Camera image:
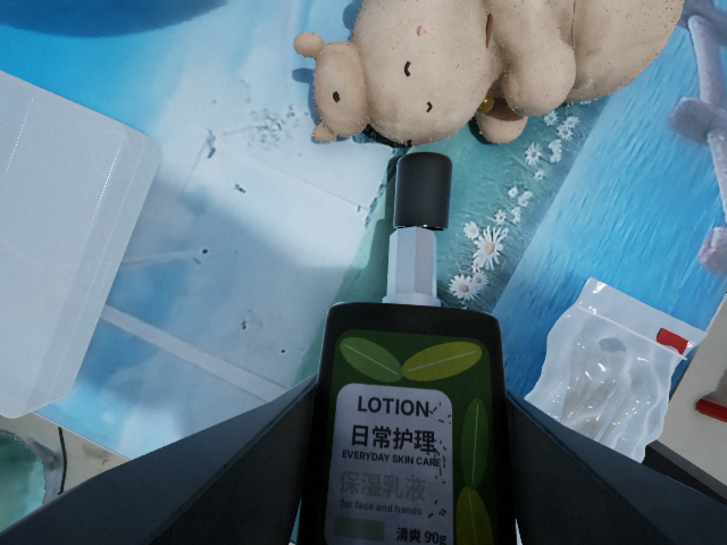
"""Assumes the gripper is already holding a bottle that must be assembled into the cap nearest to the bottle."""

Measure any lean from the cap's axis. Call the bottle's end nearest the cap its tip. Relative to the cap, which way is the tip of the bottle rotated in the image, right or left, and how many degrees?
Left, 1.7 degrees
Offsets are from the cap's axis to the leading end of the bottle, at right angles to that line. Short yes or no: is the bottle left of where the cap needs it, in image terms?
Yes
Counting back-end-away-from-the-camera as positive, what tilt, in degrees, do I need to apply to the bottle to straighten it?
22.3 degrees
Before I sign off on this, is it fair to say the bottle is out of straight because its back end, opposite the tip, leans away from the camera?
No
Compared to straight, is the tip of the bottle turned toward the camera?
No
